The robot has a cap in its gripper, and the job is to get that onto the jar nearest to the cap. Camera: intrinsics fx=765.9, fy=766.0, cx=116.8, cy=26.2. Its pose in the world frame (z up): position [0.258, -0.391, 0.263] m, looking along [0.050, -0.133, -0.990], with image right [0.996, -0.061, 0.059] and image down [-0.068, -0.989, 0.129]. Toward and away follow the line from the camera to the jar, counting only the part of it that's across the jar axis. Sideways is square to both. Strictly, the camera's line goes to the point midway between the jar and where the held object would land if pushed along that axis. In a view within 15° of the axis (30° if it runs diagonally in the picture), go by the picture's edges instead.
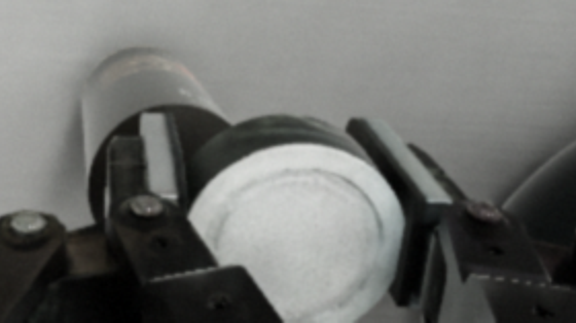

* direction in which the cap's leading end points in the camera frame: [-0.04, -0.32, 0.95]
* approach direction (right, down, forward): [-0.06, -0.13, 0.99]
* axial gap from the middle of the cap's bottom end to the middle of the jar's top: 33.2 mm
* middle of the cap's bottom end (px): [275, 210]
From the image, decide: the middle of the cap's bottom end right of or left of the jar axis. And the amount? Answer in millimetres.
right, 16.7 mm
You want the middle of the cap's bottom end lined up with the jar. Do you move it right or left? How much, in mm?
left, 16.7 mm
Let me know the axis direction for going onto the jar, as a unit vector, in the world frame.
[0.00, 0.00, -1.00]
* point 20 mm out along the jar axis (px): [185, 220]
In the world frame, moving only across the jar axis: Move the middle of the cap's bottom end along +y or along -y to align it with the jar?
-y
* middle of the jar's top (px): [173, 187]
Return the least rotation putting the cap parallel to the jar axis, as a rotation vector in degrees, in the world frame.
[-11, 2, 0]
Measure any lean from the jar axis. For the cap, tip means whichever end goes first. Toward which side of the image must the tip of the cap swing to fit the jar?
Left
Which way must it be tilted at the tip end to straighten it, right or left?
left
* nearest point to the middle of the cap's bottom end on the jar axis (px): [196, 246]
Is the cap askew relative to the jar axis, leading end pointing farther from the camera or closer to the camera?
closer
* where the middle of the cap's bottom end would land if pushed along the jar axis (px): [238, 158]
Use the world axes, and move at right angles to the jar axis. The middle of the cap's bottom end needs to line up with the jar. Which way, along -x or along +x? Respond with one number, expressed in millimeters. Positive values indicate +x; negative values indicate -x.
-15.7
